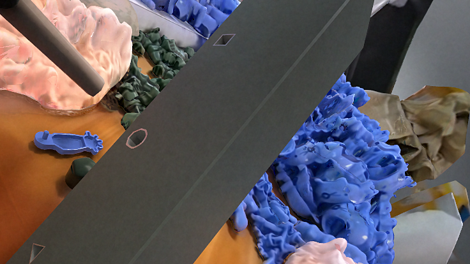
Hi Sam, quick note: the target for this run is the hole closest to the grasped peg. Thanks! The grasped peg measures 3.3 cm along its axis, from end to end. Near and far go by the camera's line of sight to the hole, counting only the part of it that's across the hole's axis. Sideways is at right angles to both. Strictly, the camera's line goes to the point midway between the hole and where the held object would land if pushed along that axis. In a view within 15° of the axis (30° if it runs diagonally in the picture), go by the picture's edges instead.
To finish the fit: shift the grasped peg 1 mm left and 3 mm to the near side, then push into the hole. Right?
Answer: Not yet. That move goes the wrong way. Tilt the grasped peg's back end 5° right and 6° to the far side, pivoting on its leading end. Shift the grasped peg 1 mm left and 3 mm to the far side. Then push it straight in.
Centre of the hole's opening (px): (136, 138)
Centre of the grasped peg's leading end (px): (96, 87)
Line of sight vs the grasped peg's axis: 66°
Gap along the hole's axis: 23 mm
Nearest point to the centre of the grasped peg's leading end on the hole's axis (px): (91, 87)
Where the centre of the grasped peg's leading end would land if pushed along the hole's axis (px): (141, 140)
